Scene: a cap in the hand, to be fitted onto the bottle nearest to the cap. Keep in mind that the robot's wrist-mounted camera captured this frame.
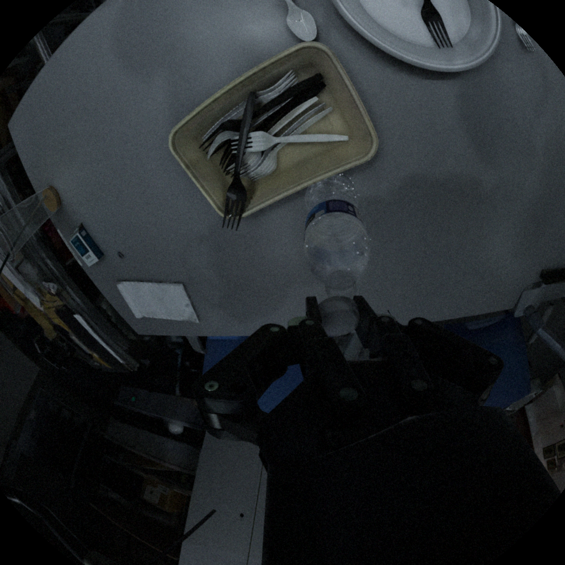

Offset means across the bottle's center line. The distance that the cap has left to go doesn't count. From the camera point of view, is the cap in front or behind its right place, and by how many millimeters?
In front, 2.2 mm

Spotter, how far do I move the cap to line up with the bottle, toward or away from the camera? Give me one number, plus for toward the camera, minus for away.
-2.2 mm

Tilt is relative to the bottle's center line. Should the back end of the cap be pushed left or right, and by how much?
Left, 6°

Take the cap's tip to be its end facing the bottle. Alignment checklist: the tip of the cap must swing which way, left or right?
right

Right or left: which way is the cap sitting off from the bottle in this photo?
left
